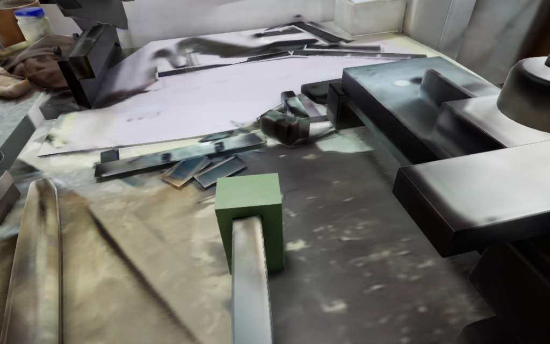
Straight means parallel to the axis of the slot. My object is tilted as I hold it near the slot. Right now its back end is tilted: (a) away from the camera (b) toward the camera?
a

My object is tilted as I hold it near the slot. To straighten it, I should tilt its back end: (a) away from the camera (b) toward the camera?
b

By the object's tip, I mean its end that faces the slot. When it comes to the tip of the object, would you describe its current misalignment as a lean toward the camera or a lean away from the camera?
Toward

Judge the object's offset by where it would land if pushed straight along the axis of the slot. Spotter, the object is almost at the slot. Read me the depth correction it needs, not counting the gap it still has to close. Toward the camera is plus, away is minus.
-1.7 mm

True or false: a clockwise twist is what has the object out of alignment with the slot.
False

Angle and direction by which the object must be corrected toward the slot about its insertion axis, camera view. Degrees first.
6.5° clockwise
